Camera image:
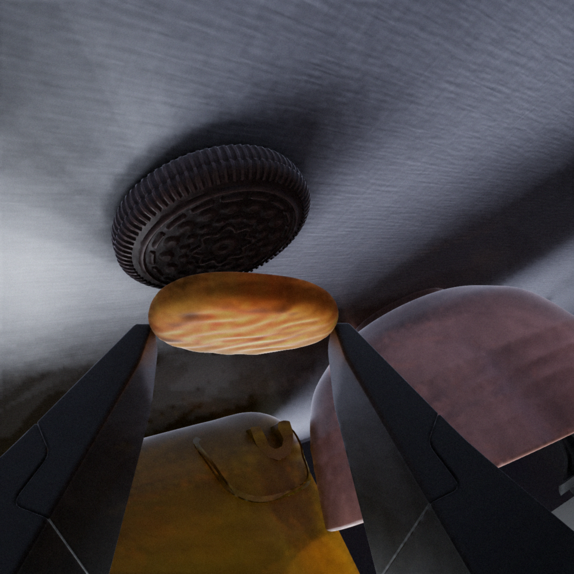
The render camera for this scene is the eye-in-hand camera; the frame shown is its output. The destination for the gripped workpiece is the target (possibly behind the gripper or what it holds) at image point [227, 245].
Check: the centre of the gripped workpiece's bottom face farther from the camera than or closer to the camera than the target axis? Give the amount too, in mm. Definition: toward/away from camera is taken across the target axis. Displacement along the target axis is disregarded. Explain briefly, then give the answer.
Leading end at [243, 305], target at [227, 245]
Gap along the axis ≈ 9.1 mm
Pushed straight on, it lands at [230, 272]
Its miss has a component of 26.1 px farther from the camera
Scale that way ≈ 2.1 px/mm
Offset = 26.1 / 2.1 = 12.4 mm
Final answer: 12.4 mm farther

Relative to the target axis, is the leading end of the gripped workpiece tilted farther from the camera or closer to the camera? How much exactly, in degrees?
1° closer

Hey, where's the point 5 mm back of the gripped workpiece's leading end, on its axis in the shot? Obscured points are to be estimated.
[243, 325]

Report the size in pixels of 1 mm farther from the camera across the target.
2.3

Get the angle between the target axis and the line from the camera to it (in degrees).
60

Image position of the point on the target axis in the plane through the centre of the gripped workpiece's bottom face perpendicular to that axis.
[242, 280]
